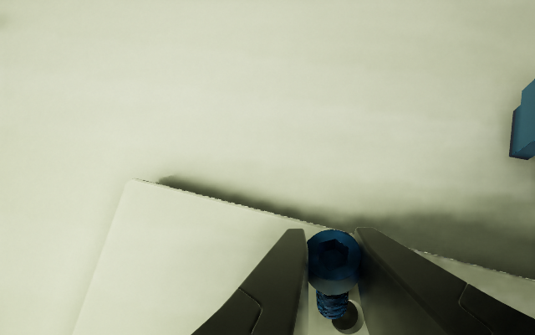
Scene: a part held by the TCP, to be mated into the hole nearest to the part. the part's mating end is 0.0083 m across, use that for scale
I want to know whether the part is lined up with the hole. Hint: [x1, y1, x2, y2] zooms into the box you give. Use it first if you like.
[270, 205, 400, 335]
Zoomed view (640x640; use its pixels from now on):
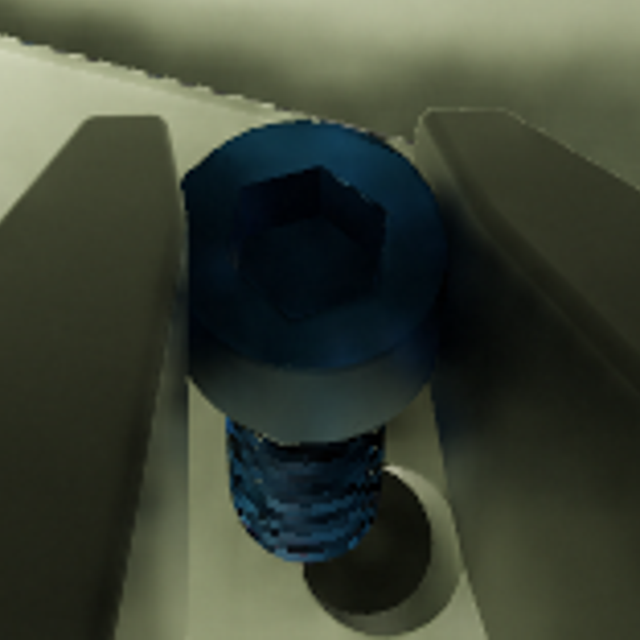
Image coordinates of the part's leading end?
(304,488)
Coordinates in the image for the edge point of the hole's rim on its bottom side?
(385,635)
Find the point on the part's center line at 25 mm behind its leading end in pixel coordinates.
(306,271)
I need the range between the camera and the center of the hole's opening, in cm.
13.3 cm
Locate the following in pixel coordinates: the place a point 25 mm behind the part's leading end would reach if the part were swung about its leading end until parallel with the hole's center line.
(339,501)
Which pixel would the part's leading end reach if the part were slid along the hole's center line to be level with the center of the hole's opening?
(300,486)
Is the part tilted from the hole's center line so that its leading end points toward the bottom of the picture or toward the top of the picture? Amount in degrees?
Down, 24 degrees
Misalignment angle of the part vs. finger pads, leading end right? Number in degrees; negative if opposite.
4
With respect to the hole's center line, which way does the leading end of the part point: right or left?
Right
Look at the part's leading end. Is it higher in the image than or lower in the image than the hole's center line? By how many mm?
Higher, 3.3 mm
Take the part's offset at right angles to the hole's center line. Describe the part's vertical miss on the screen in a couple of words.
Too far up
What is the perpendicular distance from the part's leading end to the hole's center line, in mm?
5.6 mm
